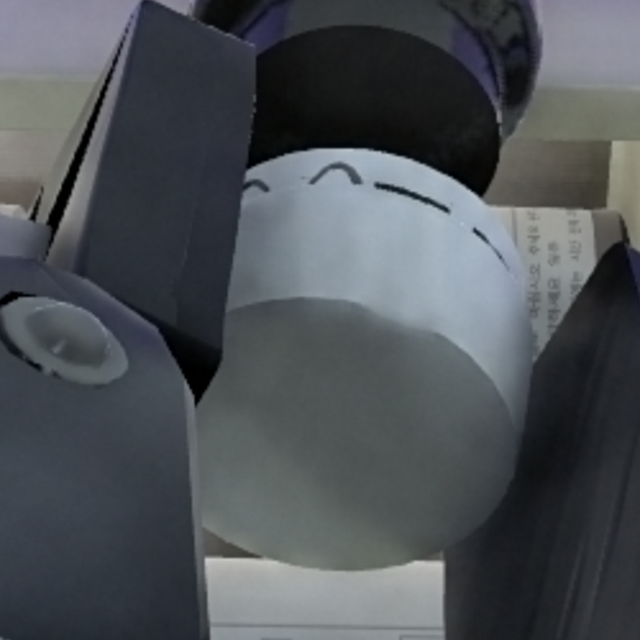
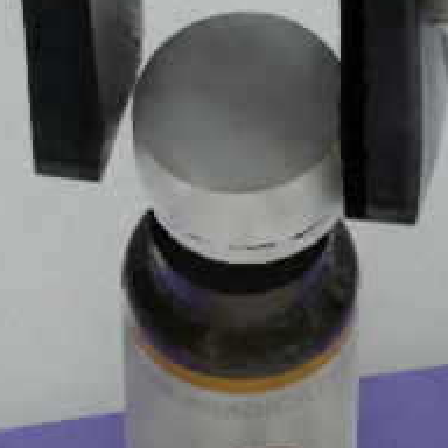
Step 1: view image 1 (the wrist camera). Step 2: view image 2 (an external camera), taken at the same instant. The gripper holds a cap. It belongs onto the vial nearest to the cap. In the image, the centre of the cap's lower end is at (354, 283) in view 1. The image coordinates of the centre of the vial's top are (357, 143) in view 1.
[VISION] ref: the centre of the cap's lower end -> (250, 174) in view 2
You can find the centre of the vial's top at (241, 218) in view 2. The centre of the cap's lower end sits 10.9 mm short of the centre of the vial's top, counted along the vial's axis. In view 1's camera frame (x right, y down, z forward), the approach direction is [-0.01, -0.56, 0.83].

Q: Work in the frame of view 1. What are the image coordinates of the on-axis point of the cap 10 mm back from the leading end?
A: (334, 399)
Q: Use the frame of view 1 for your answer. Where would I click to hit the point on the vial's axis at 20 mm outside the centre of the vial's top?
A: (344, 356)
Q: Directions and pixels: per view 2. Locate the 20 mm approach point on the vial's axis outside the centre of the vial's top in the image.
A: (241, 104)
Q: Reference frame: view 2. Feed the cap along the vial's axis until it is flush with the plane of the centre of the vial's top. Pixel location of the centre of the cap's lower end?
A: (250, 235)
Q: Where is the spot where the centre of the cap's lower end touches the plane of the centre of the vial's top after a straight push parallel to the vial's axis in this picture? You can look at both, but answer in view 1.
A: (361, 172)
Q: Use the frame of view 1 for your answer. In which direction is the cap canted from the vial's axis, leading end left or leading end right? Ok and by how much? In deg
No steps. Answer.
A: Right, 4°
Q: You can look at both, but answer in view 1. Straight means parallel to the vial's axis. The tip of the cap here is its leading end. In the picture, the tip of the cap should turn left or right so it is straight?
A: left
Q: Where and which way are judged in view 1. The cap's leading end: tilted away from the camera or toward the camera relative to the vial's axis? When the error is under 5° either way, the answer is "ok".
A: ok
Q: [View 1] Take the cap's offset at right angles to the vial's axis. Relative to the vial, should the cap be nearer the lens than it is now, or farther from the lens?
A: Nearer
